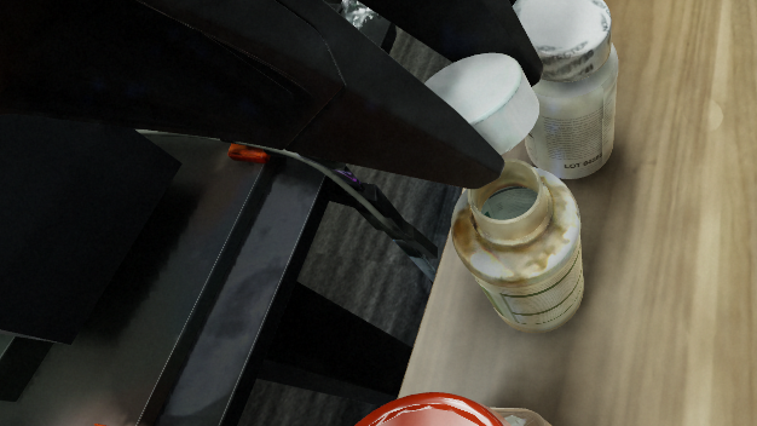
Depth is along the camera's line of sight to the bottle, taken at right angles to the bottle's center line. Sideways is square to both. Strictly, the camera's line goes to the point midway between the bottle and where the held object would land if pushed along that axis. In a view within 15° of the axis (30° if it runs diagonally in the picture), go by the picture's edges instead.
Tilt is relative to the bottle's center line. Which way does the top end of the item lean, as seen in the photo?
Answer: Left

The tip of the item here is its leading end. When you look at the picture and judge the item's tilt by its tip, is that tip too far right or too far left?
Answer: The tip is too far right.

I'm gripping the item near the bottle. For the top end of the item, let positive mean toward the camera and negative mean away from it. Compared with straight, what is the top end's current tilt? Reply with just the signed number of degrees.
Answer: -18

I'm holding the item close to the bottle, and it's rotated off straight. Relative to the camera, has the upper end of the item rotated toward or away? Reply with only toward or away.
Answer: away

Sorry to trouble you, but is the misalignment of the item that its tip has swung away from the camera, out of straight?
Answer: No
